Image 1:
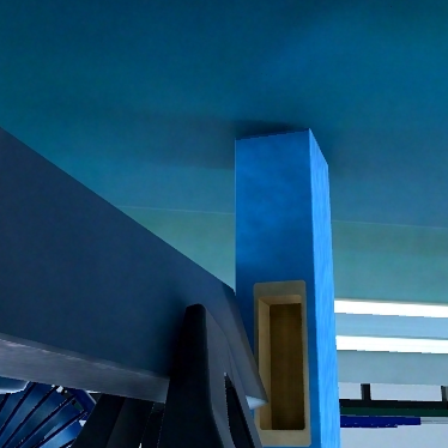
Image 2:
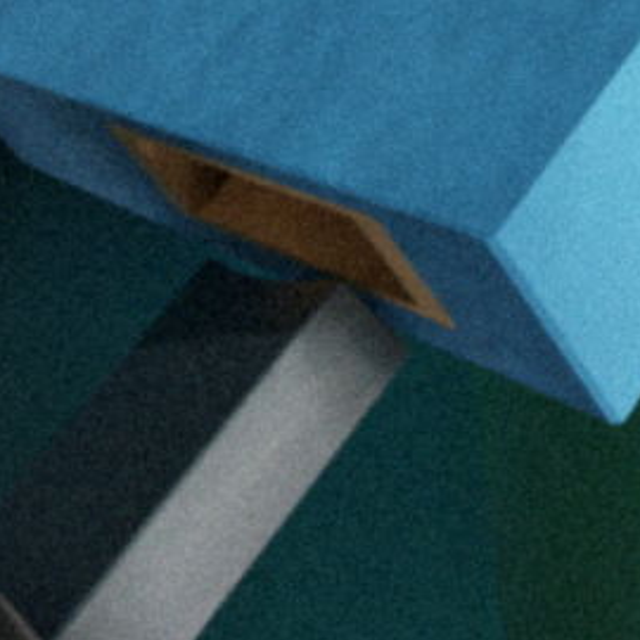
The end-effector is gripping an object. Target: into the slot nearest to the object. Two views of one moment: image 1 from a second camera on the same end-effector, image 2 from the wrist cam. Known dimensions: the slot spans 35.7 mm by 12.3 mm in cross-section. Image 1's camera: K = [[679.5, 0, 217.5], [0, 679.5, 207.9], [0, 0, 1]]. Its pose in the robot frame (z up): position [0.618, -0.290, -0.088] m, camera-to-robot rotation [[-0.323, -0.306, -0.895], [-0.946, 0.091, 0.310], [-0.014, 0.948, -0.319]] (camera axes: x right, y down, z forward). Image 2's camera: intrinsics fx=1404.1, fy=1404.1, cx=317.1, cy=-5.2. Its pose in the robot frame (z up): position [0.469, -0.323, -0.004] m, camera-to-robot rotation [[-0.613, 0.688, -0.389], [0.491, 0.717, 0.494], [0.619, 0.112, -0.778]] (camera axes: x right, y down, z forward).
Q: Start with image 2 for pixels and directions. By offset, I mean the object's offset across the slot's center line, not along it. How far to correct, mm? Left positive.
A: 8.0 mm
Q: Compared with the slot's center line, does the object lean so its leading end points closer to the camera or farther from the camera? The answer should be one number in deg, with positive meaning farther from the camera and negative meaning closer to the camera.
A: -0.9
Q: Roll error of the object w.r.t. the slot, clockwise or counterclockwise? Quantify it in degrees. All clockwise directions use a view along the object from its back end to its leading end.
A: counterclockwise, 17.9°
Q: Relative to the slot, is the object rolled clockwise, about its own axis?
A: no
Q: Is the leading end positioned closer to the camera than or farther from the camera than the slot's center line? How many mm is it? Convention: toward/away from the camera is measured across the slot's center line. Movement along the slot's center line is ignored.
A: farther, 10.5 mm
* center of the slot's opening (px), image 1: [280, 360]
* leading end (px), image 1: [234, 349]
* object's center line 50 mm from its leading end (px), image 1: [162, 317]
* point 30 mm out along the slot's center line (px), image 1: [249, 347]
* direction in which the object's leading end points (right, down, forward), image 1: [0.33, 0.32, 0.89]
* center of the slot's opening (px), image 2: [263, 215]
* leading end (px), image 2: [302, 298]
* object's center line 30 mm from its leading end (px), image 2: [99, 549]
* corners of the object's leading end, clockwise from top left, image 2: [209, 254], [343, 277], [416, 351], [270, 315]
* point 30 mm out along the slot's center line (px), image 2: [43, 476]
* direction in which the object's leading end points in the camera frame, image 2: [0.62, -0.69, 0.37]
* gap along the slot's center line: 1.1 mm
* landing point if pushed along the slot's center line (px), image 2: [309, 289]
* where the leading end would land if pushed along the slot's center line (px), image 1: [235, 350]
